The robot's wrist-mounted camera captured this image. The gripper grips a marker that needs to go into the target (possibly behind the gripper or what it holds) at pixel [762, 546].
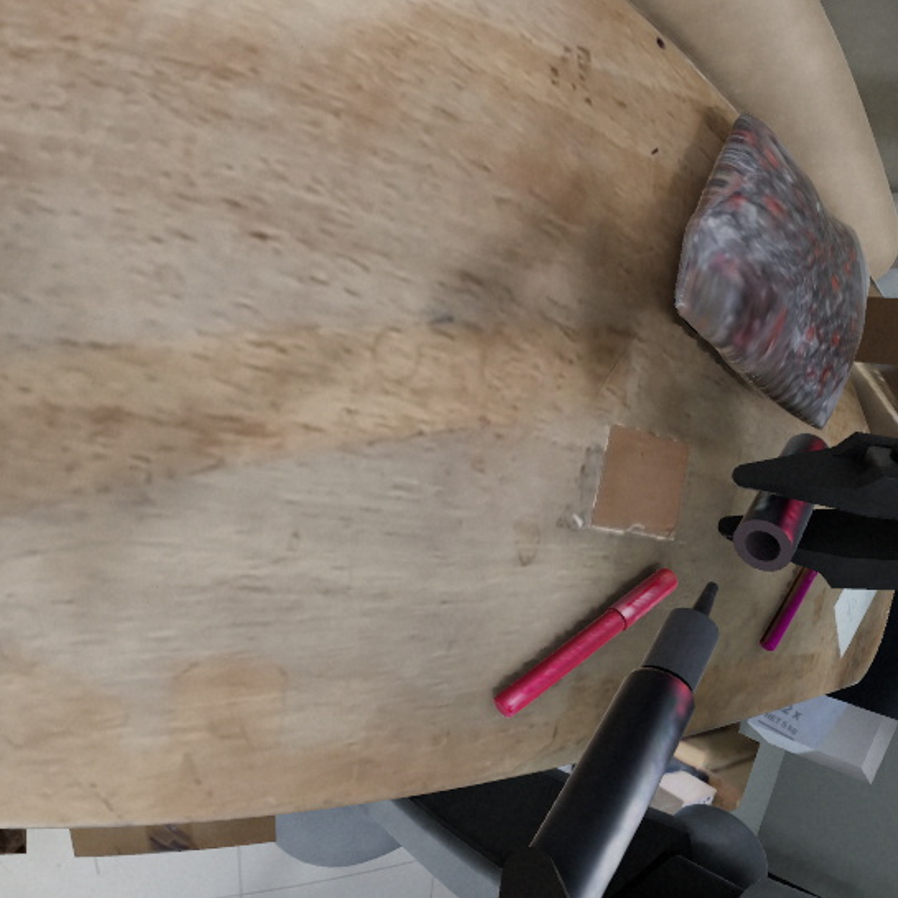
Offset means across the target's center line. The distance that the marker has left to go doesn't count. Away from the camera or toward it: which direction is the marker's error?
Toward the camera.
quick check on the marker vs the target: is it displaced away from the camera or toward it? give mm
toward the camera, 1.0 mm
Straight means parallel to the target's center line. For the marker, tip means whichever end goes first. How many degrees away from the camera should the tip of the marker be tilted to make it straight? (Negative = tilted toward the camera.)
4°
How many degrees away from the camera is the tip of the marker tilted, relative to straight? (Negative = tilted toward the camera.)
-4°
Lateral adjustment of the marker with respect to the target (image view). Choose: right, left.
Right
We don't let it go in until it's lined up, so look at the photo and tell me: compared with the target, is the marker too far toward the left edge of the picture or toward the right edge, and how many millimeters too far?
Toward the left edge, 5.6 mm
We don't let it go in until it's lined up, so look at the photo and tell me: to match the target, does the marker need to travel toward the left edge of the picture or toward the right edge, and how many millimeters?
Toward the right edge, 5.6 mm
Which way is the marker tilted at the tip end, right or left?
Left
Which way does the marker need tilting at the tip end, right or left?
Right
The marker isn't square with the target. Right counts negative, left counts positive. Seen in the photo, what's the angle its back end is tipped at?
-4°
